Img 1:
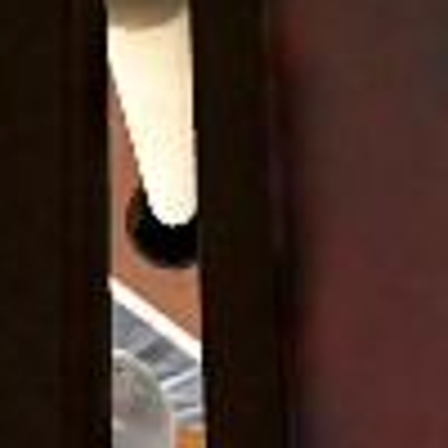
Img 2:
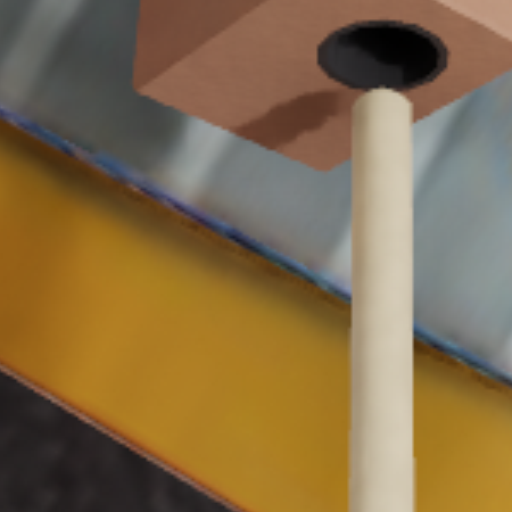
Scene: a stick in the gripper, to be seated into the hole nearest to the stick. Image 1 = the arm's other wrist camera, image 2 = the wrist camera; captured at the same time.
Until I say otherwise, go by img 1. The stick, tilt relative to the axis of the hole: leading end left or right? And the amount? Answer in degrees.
right, 1°

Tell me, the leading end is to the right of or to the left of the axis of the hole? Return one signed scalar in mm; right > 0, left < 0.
0

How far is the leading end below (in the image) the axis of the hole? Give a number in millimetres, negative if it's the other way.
-2

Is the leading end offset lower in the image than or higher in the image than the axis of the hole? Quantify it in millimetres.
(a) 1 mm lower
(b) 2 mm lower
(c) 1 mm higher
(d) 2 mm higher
d

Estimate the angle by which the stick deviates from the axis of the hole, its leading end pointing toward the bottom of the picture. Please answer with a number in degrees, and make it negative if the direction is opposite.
-1

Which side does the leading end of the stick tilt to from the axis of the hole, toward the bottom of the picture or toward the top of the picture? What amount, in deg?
up, 1°
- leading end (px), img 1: (173,203)
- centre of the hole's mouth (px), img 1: (174,220)
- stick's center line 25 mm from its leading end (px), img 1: (170,183)
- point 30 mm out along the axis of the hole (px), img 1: (179,194)
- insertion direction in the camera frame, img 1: [0.02, 0.21, 0.98]
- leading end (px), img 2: (381,96)
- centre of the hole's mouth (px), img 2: (382,57)
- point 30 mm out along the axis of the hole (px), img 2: (371,418)
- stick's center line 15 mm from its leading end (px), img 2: (381,269)
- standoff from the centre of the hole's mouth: 3 mm
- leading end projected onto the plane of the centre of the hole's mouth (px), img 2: (382,68)
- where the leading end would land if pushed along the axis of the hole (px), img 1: (173,205)

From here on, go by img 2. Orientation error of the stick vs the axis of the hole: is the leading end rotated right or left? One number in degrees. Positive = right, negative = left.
-2

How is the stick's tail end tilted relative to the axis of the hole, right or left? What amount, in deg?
right, 2°
